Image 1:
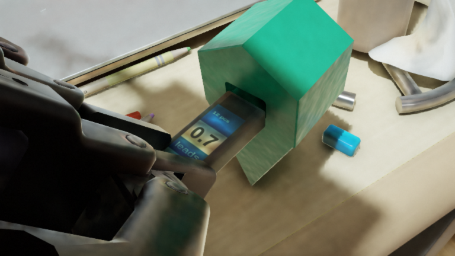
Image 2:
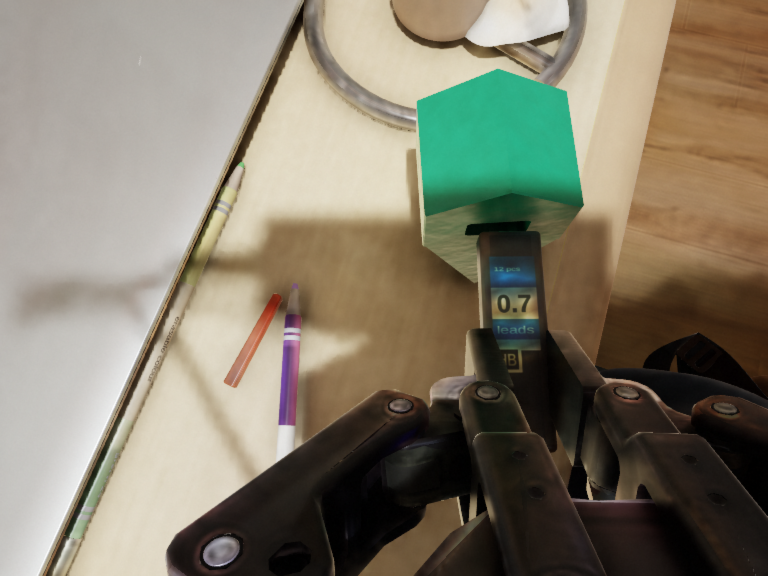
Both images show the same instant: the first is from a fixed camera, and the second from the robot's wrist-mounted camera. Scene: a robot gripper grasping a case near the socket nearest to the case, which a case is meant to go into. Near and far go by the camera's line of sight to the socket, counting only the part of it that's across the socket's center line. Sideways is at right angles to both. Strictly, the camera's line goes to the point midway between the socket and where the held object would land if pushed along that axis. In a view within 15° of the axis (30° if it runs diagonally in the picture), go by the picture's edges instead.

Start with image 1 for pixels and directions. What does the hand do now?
Swing the case's rear end 3° down in the image, pivoting on its leading end. Move the case 3 mm up in the image and 1 mm away from the camera. Then push it straight in.
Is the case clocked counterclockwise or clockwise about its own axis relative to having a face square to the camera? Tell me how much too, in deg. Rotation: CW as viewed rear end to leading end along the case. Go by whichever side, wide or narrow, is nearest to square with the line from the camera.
32° counterclockwise
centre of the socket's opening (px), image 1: (245, 100)
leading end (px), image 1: (247, 107)
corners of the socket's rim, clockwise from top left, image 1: (224, 80), (265, 101), (266, 119), (226, 98)
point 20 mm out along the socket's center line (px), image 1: (212, 132)
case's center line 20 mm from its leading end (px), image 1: (211, 139)
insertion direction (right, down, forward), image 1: [0.63, -0.63, 0.45]
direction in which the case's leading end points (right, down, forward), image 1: [0.67, -0.60, 0.44]
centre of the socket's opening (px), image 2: (497, 228)
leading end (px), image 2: (507, 235)
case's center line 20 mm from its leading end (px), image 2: (511, 296)
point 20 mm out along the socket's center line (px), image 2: (503, 289)
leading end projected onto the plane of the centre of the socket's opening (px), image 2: (506, 227)
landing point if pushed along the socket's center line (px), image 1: (251, 103)
